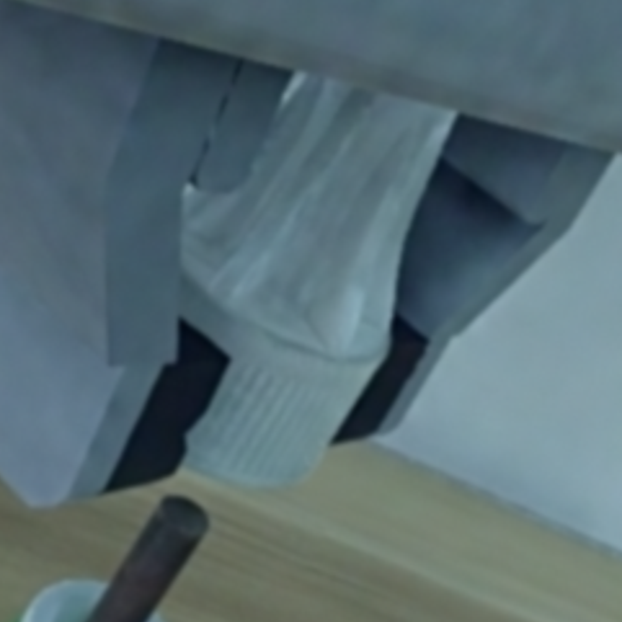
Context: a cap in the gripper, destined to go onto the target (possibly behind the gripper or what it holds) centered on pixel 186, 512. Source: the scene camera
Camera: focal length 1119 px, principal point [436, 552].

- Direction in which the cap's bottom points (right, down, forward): [-0.55, 0.68, 0.49]
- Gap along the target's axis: 18 mm

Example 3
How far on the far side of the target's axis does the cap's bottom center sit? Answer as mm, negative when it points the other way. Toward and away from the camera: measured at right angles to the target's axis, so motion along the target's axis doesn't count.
-5

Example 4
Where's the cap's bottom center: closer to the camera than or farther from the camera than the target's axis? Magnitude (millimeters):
Closer, 5 mm
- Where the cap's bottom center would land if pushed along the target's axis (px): [133, 512]
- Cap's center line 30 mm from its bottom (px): [339, 170]
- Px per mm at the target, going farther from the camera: 4.7
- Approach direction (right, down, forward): [-0.55, 0.67, 0.49]

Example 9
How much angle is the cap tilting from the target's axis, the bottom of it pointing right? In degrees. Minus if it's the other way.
1
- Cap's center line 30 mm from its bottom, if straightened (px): [341, 172]
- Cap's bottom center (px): [202, 399]
